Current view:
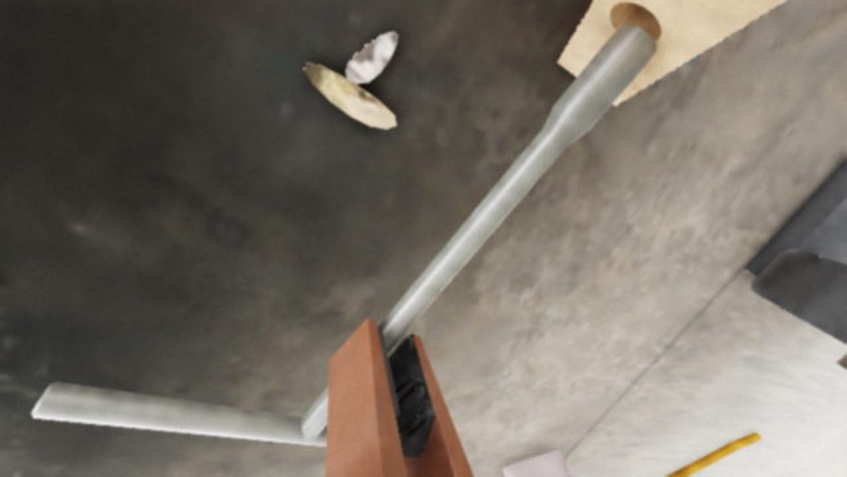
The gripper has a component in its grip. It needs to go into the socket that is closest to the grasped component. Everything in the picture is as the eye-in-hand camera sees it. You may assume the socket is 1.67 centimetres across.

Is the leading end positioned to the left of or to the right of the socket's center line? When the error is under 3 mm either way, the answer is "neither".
right
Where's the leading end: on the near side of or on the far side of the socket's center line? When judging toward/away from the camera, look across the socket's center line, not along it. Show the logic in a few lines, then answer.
Leading end at (635, 42), socket at (634, 24)
Gap along the axis ≈ 1.6 mm
Pushed straight in, it lands at (639, 37)
Its miss has a component of 8.4 px to the far side
Scale that way ≈ 2.09 px/mm
Offset = 8.4 / 2.09 = 4.0 mm
So: far side
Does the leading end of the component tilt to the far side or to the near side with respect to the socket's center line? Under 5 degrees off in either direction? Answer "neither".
neither
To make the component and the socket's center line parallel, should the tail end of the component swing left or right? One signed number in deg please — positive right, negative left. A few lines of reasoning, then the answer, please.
Leading end at (635, 42)
50 mm back along its center line: (526, 170)
If it were straight, that would be at (527, 172)
The difference has a component of 2.0 px left
At about 2.89 px/mm, that's 2.0 / 2.89 = 0.7 mm
Its tail end leans asin(0.7 / 50) = 1° that way, so its leading end points right
So: 1
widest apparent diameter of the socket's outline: 56 px
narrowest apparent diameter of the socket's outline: 36 px
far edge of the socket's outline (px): (624, 37)
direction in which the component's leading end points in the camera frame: [0.61, -0.76, -0.23]
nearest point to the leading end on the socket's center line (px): (630, 29)
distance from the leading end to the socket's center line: 5.4 mm
